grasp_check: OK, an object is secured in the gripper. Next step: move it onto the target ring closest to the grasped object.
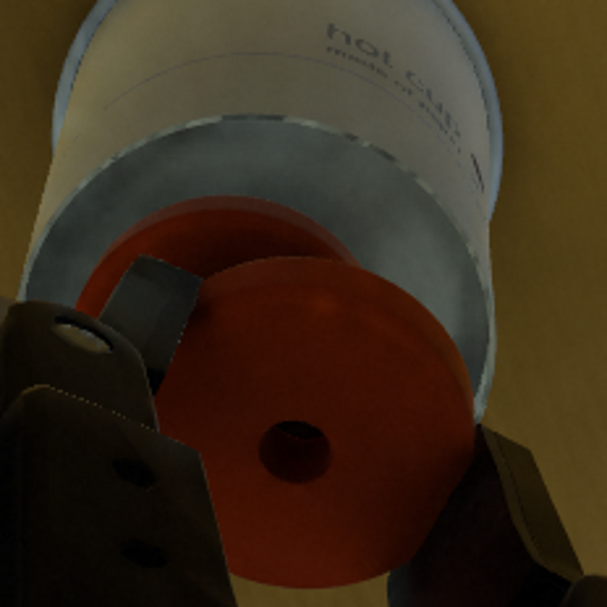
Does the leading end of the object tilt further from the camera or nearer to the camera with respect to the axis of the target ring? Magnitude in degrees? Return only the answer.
8 degrees nearer

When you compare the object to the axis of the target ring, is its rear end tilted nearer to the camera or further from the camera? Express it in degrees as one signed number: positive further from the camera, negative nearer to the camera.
8

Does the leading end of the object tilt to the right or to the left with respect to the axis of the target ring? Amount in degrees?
5 degrees right

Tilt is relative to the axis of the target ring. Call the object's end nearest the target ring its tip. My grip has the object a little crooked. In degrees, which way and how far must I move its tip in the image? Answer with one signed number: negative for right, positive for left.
5°

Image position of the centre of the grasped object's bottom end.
[305, 404]

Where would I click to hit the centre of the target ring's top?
[226, 368]

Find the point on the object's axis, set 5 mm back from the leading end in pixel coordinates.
[300, 428]

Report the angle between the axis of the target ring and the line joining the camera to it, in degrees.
22

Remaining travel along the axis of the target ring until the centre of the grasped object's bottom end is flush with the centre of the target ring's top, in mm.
9.0 mm

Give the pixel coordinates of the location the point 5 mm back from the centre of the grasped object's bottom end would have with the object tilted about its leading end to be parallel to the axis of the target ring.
[305, 422]

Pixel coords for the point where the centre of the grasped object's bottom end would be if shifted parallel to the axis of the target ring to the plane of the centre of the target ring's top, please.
[306, 373]
